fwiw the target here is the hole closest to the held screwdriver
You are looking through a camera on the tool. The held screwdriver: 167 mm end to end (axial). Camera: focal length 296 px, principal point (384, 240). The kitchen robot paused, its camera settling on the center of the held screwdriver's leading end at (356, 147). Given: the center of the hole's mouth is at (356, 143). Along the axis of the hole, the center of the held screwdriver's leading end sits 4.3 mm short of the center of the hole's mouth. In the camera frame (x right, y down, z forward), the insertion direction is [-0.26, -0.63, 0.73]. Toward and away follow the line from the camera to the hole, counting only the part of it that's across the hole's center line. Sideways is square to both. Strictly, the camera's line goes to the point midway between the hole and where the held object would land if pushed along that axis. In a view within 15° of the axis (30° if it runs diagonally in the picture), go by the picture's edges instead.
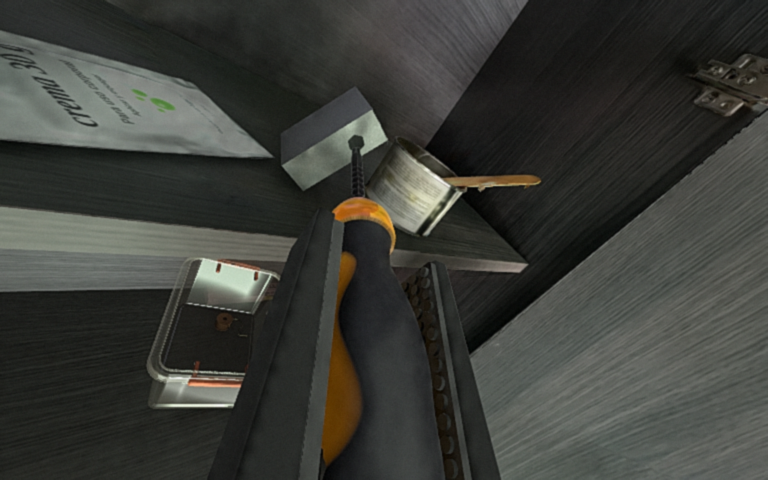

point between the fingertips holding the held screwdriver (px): (370, 262)
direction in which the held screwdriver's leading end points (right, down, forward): [-0.08, -0.66, 0.74]
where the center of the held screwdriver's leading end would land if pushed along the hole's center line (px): (354, 144)
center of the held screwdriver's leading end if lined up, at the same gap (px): (357, 146)
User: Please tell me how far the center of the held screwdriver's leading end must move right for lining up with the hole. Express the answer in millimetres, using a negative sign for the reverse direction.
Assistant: 1.1
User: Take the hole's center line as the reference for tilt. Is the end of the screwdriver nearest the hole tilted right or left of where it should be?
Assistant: right
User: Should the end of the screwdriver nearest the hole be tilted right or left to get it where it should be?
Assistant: left
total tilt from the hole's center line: 10°
